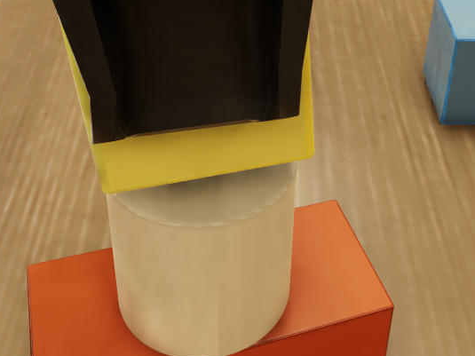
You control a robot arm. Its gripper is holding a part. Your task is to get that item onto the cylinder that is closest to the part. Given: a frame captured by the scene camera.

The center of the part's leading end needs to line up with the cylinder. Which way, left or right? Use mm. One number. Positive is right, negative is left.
0
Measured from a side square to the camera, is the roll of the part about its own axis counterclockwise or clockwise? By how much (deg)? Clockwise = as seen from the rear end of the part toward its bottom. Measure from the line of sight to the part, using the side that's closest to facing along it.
1° counterclockwise
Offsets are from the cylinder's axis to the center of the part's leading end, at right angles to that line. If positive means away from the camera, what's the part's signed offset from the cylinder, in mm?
+1 mm
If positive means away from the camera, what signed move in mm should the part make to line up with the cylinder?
-1 mm
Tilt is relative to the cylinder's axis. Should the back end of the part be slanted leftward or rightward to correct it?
It should be slanted rightward.
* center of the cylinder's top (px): x=202, y=157
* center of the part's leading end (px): x=201, y=116
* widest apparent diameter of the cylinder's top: 194 px
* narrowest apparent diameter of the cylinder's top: 123 px
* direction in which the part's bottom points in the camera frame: [0.03, 0.84, 0.54]
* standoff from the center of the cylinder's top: 8 mm
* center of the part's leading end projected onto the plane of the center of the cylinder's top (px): x=202, y=154
